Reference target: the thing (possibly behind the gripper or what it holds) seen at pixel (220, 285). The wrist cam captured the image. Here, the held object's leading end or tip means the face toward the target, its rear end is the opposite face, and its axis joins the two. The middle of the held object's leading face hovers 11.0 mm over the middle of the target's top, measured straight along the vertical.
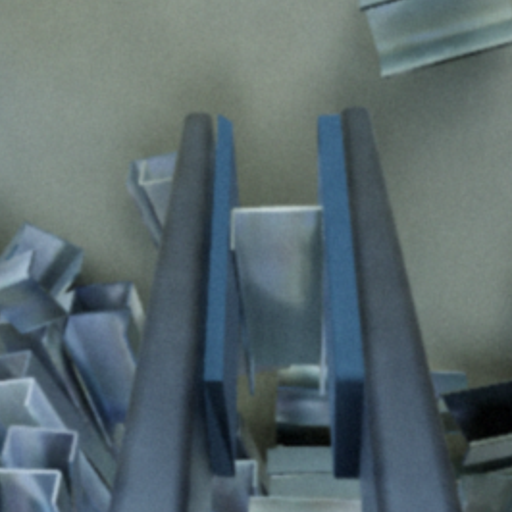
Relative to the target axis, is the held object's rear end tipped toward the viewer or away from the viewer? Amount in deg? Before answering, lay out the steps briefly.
Leading end at [282, 295]
10 mm back along its center line: [284, 357]
If it were straight, that would be at [281, 347]
The difference has a component of 11.6 px away from the viewer
At about 4.39 px/mm, that's 11.6 / 4.39 = 2.6 mm
Its rear end leans asin(2.6 / 10) = 15° that way, so its leading end points toward the viewer
Final answer: 15° away

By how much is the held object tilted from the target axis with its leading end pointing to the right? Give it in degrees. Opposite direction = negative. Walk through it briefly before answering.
Leading end at [282, 295]
10 mm back along its center line: [284, 357]
If it were straight, that would be at [281, 347]
The difference has a component of 3.2 px to the right
At about 6.91 px/mm, that's 3.2 / 6.91 = 0.5 mm
Its rear end leans asin(0.5 / 10) = 3° that way, so its leading end points to the left
Final answer: -3

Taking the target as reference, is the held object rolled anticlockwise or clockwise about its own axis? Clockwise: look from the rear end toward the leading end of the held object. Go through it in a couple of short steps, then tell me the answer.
Across its leading end, its midline runs from [241, 296] to [324, 295]
Matched to the target, that would run from [242, 300] to [323, 291]
So it's rolled about 12° clockwise
Final answer: Clockwise

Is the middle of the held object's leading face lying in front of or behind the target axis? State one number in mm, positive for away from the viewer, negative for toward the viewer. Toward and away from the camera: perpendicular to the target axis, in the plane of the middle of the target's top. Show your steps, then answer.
Leading end at [282, 295], target at [220, 285]
Gap along the axis ≈ 11.0 mm
Pushed straight on, it lands at [283, 245]
Its miss has a component of 43.5 px toward the viewer
Scale that way ≈ 4.22 px/mm
Offset = 43.5 / 4.22 = 10.3 mm
Final answer: -10.3
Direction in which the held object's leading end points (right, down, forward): [0.03, -0.83, 0.56]
